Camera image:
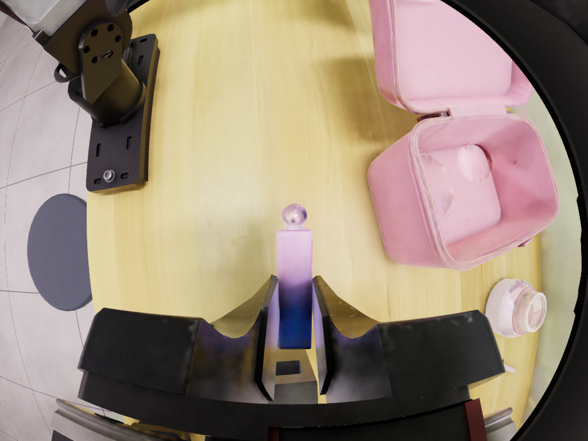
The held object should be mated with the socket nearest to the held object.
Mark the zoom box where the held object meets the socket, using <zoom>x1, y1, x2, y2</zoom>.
<zoom>160, 230, 340, 410</zoom>
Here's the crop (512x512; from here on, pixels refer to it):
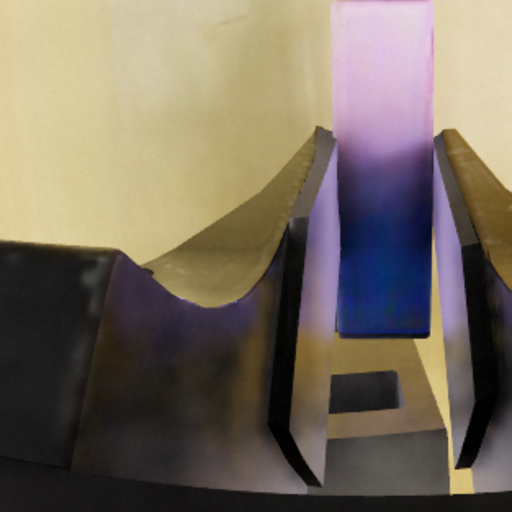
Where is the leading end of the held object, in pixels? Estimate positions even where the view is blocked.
[384, 319]
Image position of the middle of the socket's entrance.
[354, 391]
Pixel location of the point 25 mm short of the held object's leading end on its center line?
[383, 211]
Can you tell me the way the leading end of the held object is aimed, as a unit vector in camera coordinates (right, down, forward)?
[0.01, 1.00, 0.04]
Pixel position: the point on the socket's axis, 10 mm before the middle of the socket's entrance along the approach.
[351, 349]
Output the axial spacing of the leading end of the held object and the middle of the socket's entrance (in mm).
14.0
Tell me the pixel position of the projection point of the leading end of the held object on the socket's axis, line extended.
[350, 332]
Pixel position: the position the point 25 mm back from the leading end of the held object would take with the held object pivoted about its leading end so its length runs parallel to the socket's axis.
[376, 206]
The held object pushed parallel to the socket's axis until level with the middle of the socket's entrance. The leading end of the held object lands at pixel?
[388, 377]
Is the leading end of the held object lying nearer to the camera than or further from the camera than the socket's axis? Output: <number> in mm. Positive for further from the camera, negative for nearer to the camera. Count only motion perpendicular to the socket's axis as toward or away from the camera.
6.4
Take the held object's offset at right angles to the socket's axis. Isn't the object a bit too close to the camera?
No
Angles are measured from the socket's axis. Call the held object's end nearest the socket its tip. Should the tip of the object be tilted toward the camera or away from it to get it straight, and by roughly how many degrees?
Toward the camera, 8°
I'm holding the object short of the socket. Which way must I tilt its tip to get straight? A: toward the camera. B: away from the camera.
A
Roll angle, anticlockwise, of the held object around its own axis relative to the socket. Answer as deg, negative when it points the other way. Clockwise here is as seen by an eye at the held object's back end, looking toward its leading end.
-5
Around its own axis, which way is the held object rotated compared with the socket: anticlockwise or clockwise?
clockwise
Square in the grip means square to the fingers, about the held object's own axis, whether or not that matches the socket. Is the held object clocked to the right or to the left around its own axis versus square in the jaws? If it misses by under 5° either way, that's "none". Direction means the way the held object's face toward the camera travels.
none
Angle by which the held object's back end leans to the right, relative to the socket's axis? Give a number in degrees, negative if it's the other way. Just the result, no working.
3
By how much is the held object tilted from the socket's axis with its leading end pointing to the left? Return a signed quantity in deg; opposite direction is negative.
3
